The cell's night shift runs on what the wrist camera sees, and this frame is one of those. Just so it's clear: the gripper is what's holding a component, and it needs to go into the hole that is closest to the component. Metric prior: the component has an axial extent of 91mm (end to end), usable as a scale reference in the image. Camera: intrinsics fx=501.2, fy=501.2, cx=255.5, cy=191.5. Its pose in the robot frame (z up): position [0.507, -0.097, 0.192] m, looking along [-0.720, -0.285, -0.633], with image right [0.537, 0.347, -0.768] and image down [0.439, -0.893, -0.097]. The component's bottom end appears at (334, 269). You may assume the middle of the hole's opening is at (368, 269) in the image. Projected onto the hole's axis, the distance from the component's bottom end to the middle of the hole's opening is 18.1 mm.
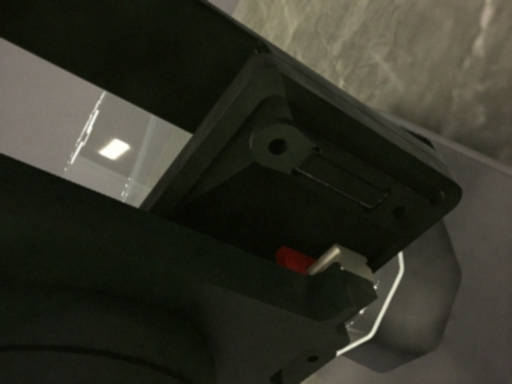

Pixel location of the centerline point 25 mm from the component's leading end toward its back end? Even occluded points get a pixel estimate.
(279, 247)
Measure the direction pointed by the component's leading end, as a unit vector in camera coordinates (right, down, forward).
[0.80, 0.36, 0.48]
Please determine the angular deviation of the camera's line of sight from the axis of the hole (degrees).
38
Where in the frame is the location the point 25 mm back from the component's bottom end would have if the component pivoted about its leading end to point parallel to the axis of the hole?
(282, 269)
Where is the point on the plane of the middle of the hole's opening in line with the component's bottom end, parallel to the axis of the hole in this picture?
(366, 269)
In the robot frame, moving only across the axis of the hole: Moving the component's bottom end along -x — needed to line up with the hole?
no
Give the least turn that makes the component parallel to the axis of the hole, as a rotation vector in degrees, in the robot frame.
[11, 14, 0]
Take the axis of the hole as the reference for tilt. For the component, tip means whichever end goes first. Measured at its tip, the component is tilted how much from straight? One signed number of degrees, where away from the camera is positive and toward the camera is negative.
-7°
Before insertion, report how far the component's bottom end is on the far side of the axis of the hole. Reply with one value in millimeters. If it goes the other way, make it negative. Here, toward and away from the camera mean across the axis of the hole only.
0.7
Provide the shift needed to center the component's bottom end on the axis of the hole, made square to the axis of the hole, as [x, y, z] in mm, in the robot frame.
[0.7, 0.2, 0.0]
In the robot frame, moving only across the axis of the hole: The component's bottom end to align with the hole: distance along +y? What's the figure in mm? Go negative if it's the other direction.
0.2
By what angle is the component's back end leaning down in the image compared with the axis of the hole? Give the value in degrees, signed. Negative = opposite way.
-17
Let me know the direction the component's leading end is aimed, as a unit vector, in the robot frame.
[0.25, -0.18, -0.95]
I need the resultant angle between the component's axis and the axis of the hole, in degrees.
18
